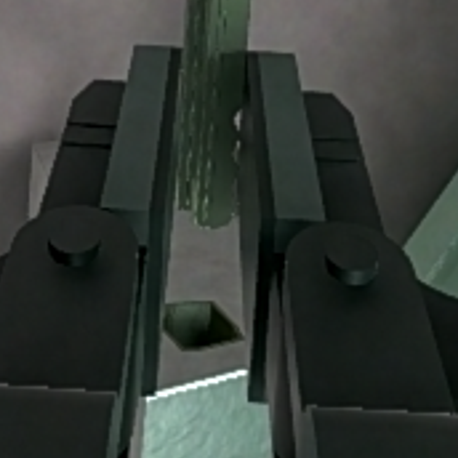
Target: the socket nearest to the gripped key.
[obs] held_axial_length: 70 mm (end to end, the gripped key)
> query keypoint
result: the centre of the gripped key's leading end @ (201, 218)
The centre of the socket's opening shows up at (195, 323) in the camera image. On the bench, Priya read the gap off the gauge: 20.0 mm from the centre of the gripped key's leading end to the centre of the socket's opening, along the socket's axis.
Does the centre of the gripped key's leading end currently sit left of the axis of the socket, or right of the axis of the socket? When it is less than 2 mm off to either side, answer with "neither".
neither
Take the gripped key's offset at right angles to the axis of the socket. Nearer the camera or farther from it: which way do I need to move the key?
Farther from it.
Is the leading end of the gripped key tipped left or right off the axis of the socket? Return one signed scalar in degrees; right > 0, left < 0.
1.3
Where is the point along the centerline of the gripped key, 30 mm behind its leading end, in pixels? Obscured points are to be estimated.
(215, 16)
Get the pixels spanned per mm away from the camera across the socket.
4.8
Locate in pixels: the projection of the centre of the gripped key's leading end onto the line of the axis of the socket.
(207, 199)
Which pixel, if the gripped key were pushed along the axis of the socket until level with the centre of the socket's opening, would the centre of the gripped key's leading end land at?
(190, 346)
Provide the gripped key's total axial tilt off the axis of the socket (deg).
1.3°
